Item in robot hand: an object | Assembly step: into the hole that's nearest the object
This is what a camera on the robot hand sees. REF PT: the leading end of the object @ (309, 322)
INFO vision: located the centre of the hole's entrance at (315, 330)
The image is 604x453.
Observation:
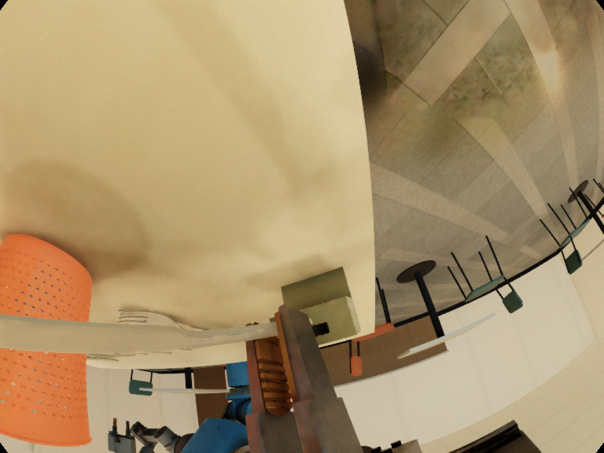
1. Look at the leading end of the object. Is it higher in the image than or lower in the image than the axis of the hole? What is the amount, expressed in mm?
Higher, 5.1 mm
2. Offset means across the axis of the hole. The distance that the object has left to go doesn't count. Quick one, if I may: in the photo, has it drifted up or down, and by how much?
Up, 5.1 mm
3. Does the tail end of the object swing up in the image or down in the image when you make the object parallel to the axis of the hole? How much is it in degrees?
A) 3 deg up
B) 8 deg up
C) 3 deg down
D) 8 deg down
A
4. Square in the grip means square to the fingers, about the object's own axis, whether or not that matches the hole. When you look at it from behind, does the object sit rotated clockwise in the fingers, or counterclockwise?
counterclockwise
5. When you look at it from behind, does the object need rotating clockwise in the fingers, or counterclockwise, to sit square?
clockwise
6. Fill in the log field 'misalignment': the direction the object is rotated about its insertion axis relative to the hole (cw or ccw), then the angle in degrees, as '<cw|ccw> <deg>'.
ccw 18
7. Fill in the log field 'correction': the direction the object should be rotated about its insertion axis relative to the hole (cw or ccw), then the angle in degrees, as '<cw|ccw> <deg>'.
cw 18
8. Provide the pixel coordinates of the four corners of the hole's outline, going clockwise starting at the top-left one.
(302, 328), (326, 321), (329, 333), (305, 339)
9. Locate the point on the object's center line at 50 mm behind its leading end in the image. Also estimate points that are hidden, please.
(248, 333)
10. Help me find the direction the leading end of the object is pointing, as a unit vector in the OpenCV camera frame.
[0.47, 0.24, 0.85]
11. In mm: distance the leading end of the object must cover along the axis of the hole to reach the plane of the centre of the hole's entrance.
Can't tell exactly from nearly end-on: roughly 1 to 16 mm. A look from the side would help.
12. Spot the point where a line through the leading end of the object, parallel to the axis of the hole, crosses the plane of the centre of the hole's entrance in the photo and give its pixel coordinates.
(314, 321)
